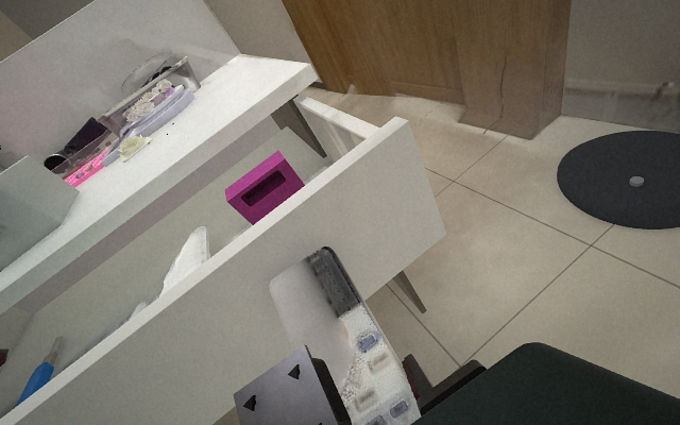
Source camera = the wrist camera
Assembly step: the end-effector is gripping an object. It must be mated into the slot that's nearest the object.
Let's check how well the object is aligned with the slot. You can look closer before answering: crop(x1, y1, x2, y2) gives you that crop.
crop(90, 75, 440, 425)
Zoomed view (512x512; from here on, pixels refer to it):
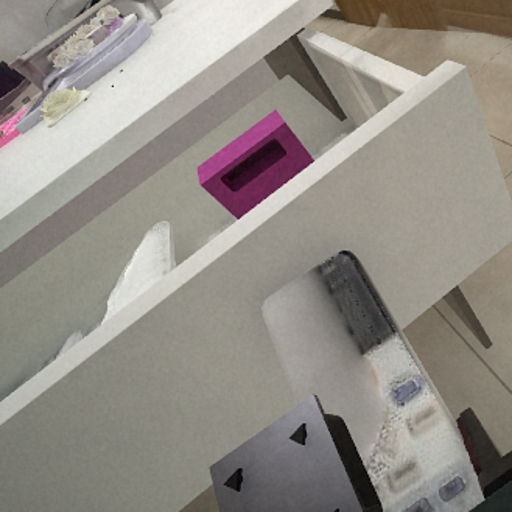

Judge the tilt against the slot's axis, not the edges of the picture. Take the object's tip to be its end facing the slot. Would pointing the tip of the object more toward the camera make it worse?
Yes

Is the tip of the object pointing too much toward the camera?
Yes

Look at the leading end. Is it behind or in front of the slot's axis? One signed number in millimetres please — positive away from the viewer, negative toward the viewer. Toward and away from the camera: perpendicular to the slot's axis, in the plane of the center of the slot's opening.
-9.6

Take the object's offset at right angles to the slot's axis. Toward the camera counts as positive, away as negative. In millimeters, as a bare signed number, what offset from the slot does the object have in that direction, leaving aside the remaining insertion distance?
9.6

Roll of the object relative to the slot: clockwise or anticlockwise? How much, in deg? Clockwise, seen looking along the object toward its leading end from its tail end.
2 degrees clockwise
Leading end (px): x=308, y=277
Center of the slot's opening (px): x=254, y=165
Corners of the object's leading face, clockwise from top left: x=261, y=298, x=342, y=246, x=352, y=257, x=276, y=306
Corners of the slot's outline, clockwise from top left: x=218, y=178, x=274, y=137, x=288, y=153, x=234, y=193
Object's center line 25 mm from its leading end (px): x=328, y=319
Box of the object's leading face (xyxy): [261, 246, 352, 306]
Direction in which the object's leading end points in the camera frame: [-0.46, -0.70, 0.55]
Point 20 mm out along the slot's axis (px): x=259, y=176
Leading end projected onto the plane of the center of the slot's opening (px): x=252, y=155
